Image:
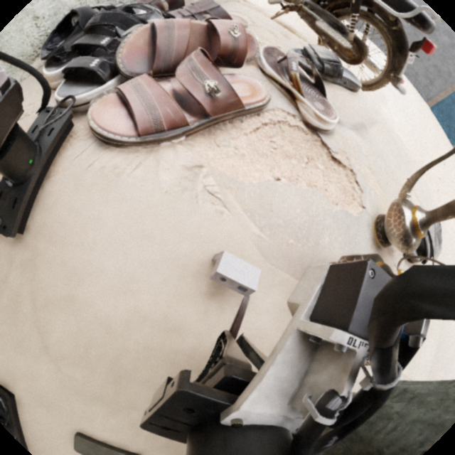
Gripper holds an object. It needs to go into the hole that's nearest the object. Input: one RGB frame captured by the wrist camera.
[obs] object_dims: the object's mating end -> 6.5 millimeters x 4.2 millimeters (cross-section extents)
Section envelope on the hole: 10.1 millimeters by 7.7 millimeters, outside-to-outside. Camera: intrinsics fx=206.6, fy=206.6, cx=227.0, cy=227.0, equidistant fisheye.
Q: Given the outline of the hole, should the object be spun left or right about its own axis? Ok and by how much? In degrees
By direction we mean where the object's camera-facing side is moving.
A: Hard to tell from this view: probably between 51° left and 19° right. A closer look or another angle would help.
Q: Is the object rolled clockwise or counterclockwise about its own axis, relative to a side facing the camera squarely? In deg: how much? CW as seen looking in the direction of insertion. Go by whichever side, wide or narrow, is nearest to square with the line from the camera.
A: Can't tell exactly from this view: probably between 50° clockwise and 20° counterclockwise. A closer look or another angle would help.
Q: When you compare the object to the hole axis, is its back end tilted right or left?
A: left
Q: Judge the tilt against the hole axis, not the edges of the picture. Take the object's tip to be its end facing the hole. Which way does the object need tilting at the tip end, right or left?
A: Left
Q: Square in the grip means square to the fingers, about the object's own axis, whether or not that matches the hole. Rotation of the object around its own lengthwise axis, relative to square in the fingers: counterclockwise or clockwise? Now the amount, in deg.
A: Unclear from this view: probably between 3° clockwise and 67° counterclockwise. A closer look or another angle would help.
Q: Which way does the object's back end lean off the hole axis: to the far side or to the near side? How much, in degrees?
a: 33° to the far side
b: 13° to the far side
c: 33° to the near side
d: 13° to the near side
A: b
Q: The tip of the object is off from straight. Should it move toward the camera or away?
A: away
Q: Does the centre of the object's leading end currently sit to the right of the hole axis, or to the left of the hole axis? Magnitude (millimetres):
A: right, 6.7 mm
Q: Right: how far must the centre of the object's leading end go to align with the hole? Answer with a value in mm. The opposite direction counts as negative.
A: -6.7
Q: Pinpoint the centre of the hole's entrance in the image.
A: (242, 288)
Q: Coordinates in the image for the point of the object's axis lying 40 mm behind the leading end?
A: (233, 333)
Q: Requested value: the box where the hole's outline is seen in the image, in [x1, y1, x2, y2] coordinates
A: [236, 285, 248, 292]
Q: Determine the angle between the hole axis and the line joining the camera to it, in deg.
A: 61°
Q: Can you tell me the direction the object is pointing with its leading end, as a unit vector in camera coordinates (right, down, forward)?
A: [0.37, -0.78, 0.51]
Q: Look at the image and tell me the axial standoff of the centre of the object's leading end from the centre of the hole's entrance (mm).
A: 4.3 mm
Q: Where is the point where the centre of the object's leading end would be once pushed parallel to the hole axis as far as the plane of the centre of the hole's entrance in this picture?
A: (248, 291)
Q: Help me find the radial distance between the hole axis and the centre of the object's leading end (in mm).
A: 7.0 mm
